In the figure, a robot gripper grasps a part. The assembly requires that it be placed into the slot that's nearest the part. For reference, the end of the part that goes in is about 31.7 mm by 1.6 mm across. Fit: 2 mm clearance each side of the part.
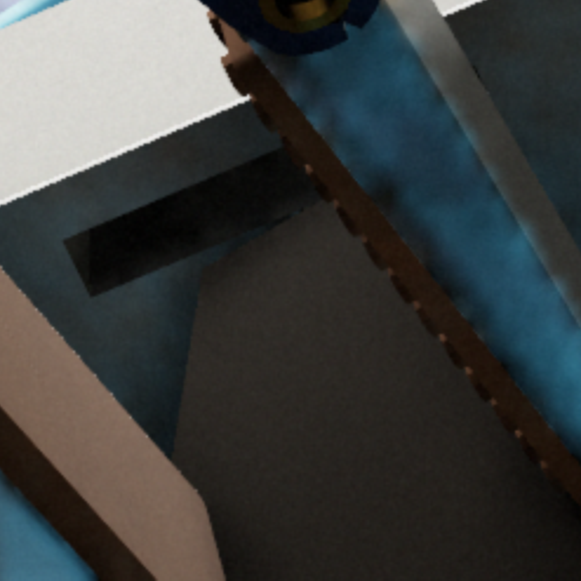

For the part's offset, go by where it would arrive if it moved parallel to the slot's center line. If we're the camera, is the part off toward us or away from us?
away from us
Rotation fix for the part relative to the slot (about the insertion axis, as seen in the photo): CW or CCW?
CW
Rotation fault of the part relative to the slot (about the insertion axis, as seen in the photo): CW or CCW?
CCW
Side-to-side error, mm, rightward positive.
0.6 mm
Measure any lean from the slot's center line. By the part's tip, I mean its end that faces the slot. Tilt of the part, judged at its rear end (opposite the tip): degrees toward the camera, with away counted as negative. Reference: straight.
-21°
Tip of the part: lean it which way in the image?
Right
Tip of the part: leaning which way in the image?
Left
